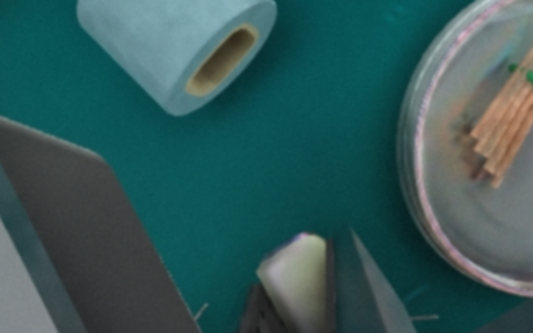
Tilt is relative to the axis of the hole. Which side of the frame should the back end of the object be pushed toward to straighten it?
Right
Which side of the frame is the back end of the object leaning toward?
Left
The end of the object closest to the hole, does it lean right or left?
It leans right.
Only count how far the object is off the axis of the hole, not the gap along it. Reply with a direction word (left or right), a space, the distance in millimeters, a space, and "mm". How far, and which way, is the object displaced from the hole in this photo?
left 19 mm
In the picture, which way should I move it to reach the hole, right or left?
right
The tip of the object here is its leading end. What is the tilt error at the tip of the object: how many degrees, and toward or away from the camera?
15.1° away from the camera
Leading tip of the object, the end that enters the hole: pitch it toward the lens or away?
Toward the lens
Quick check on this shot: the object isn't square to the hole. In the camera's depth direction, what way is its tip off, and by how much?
Away from the camera, 15.1°
